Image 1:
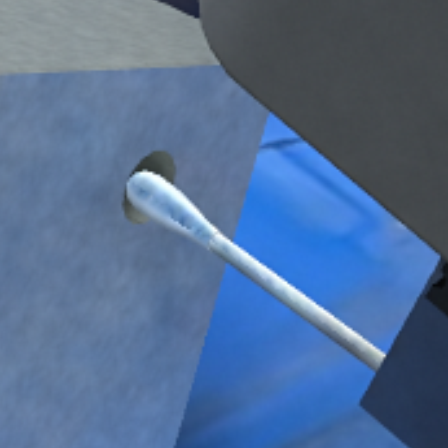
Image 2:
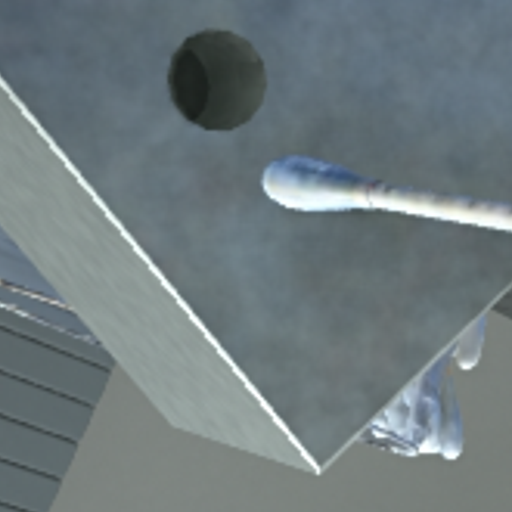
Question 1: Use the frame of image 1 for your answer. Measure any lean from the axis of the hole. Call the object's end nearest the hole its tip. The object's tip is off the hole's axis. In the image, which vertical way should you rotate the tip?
Down

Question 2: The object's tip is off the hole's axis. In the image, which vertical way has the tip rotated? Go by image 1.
Up

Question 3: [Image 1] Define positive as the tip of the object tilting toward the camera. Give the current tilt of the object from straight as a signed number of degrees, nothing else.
-8

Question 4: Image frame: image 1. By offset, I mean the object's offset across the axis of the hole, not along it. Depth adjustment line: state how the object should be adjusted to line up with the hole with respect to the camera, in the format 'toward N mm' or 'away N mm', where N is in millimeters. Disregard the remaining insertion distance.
away 9 mm
